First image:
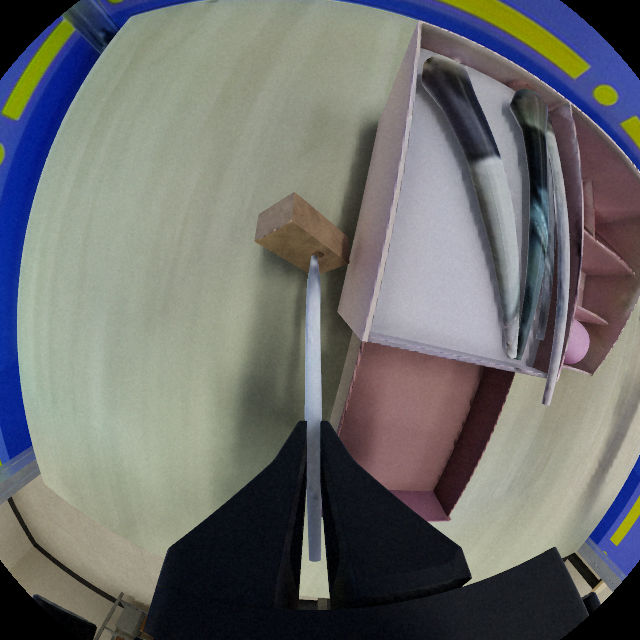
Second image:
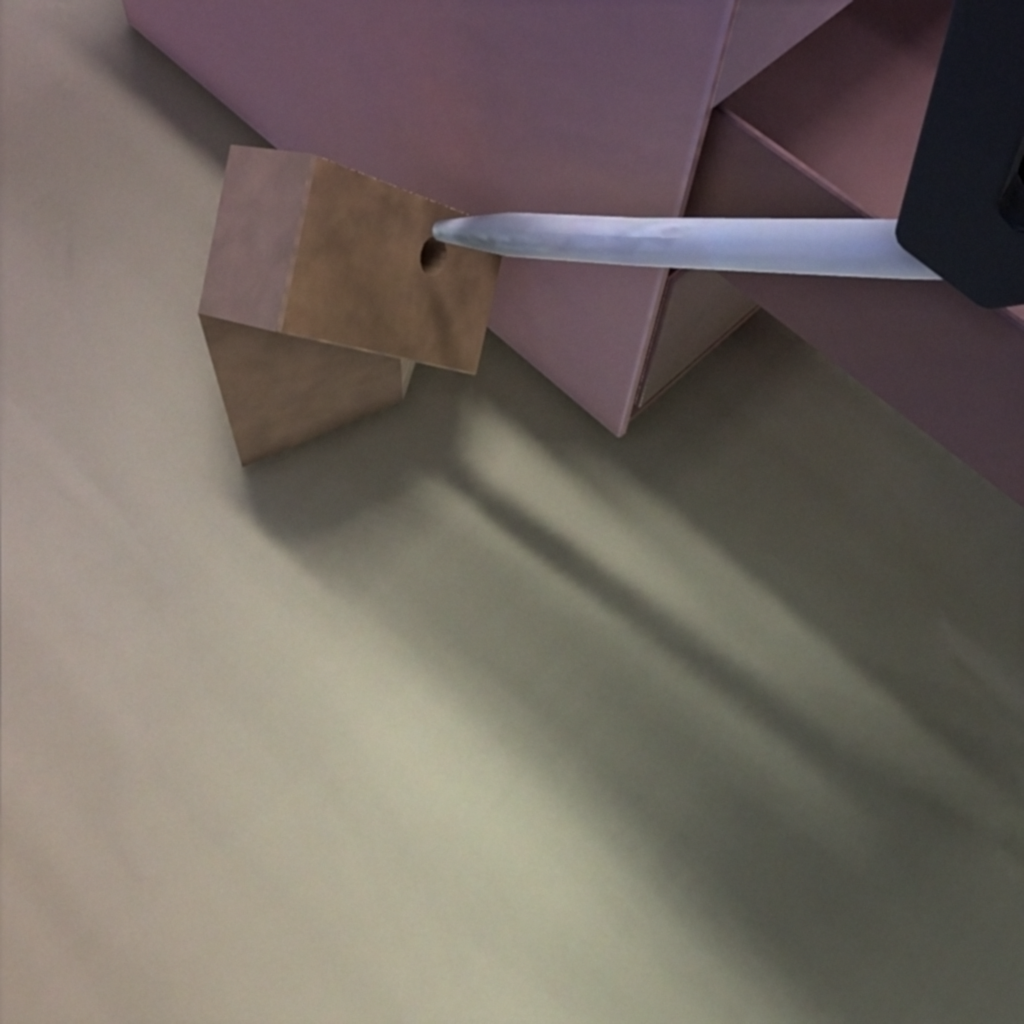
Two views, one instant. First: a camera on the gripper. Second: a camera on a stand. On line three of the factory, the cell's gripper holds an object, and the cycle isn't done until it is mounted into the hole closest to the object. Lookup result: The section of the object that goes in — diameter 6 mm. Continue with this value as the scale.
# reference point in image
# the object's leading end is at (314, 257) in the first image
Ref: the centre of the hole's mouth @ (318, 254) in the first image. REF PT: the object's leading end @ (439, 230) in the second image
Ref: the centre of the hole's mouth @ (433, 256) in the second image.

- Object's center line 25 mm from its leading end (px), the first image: (313, 298)
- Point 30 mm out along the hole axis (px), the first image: (317, 304)
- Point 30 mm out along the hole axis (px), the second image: (574, 279)
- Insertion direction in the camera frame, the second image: [-0.78, -0.25, 0.58]
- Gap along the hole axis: 0.66 cm
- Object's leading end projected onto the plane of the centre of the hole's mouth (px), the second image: (409, 226)
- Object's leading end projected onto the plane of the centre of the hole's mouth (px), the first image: (314, 246)

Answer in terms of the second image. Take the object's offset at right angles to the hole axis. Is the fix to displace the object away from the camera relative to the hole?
Yes

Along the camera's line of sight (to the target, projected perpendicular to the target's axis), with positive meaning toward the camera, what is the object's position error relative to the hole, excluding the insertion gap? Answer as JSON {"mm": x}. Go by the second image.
{"mm": 6.9}

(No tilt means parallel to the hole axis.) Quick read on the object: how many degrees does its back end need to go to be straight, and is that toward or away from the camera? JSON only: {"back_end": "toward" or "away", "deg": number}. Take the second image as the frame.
{"back_end": "away", "deg": 4}

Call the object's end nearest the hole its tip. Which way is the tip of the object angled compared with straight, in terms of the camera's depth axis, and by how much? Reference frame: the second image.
Away from the camera, 4°

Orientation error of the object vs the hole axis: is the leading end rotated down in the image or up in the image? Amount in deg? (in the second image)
4° down

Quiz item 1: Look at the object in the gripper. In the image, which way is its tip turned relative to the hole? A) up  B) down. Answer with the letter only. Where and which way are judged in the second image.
B

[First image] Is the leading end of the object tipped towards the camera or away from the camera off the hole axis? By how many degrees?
6° away
